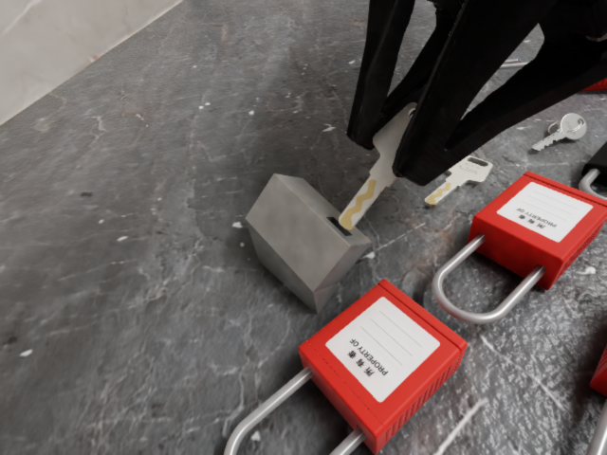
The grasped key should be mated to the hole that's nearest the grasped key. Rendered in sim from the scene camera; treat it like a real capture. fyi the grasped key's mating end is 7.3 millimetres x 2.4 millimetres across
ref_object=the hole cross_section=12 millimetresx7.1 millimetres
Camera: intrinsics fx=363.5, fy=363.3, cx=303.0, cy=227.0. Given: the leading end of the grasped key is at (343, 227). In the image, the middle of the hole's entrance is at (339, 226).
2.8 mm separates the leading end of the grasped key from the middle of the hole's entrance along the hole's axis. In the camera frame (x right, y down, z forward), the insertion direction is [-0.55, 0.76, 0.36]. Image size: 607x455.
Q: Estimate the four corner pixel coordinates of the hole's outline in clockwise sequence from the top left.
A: (325, 216), (333, 216), (352, 235), (345, 236)
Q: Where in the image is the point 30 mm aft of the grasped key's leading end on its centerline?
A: (391, 164)
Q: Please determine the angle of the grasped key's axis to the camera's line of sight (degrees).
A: 80°
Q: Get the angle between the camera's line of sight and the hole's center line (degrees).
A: 73°
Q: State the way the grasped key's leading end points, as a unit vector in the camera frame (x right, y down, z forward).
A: [-0.57, 0.78, 0.25]
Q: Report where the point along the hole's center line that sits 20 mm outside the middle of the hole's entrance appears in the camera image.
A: (368, 187)
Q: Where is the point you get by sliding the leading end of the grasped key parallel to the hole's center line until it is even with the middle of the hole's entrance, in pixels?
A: (339, 232)
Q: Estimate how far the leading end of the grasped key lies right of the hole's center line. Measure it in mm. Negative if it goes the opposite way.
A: 2
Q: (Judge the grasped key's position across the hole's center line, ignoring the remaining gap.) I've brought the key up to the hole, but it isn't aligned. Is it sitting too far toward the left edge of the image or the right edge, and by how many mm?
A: The right edge, 2 mm
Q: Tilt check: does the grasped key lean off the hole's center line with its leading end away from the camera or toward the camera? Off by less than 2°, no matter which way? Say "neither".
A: Toward
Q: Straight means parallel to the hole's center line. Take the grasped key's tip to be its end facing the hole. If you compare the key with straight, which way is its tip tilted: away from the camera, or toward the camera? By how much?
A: Toward the camera, 7 degrees
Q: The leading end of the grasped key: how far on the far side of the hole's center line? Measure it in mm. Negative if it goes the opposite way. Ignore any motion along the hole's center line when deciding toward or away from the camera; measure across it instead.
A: -6
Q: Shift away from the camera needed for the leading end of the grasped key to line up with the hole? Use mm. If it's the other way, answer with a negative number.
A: 6
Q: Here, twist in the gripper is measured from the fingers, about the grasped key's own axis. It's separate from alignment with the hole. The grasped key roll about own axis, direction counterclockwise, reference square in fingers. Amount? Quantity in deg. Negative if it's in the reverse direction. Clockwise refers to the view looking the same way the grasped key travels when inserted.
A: 19
